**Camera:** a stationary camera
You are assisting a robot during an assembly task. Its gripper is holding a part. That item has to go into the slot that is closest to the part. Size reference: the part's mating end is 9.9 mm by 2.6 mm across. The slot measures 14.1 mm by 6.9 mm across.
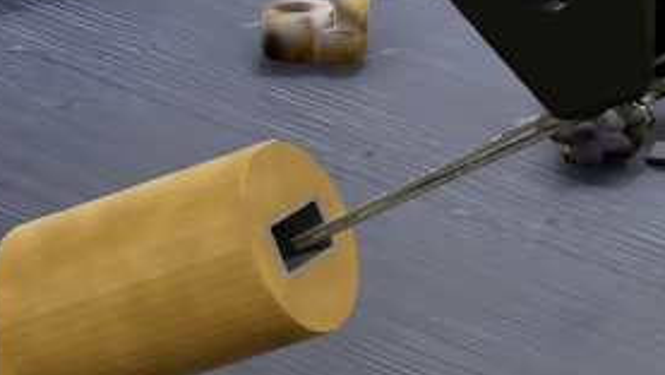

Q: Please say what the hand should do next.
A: Tilt the part's back end 6° down in the image, pivoting on its leading end. Then slide it straight in.
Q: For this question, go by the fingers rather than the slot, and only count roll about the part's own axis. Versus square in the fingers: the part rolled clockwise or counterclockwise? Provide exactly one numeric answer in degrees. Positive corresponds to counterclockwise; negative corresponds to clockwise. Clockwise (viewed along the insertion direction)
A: 1
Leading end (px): (301, 241)
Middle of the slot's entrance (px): (301, 236)
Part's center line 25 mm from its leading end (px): (442, 174)
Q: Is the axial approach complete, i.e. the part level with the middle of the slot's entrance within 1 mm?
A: Yes
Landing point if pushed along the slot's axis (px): (298, 242)
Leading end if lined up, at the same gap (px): (305, 235)
